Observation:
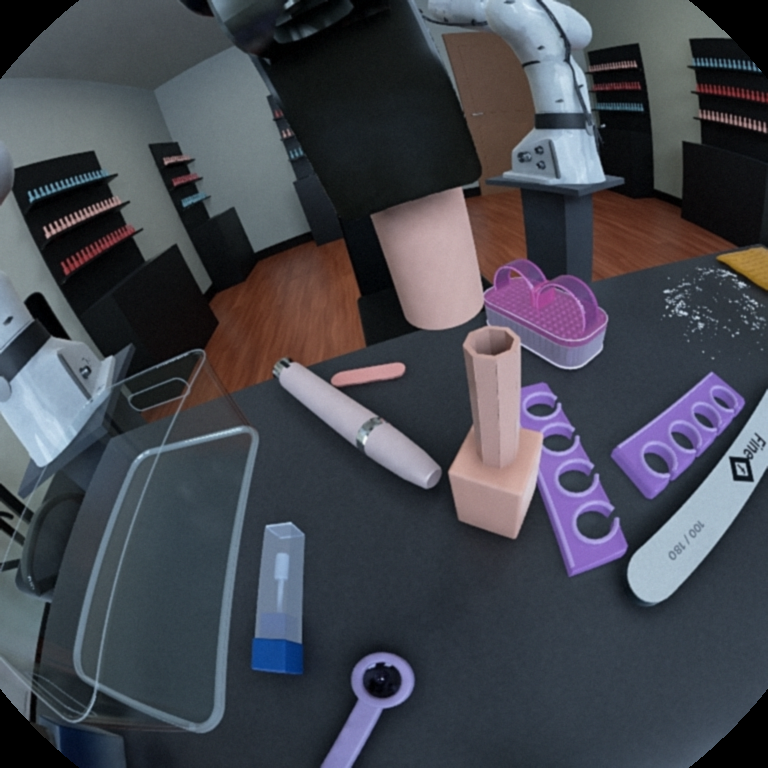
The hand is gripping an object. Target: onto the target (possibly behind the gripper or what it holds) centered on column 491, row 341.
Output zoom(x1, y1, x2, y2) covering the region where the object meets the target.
zoom(330, 170, 620, 460)
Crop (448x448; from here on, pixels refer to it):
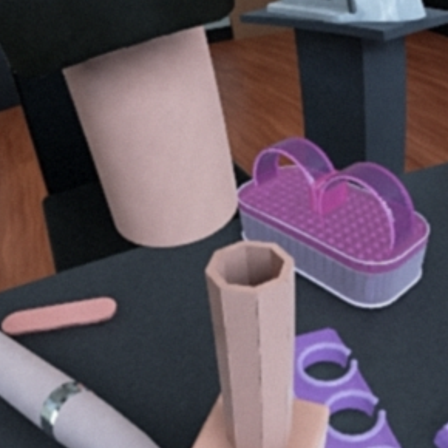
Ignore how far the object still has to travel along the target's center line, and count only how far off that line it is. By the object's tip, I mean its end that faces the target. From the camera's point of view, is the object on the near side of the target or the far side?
The far side.
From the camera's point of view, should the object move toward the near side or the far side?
Toward the near side.
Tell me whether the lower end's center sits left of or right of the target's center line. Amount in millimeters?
10 mm left
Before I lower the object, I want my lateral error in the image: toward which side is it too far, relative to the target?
The left.
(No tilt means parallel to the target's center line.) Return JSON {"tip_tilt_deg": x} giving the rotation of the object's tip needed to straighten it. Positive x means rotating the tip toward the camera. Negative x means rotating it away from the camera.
{"tip_tilt_deg": 6}
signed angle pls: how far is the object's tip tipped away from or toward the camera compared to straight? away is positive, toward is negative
+6°
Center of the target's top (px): [249, 265]
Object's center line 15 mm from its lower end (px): [150, 112]
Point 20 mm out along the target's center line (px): [235, 143]
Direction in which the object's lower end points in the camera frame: [0.30, 0.65, 0.69]
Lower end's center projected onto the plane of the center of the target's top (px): [187, 269]
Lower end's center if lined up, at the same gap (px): [243, 199]
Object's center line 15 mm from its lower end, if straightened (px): [154, 107]
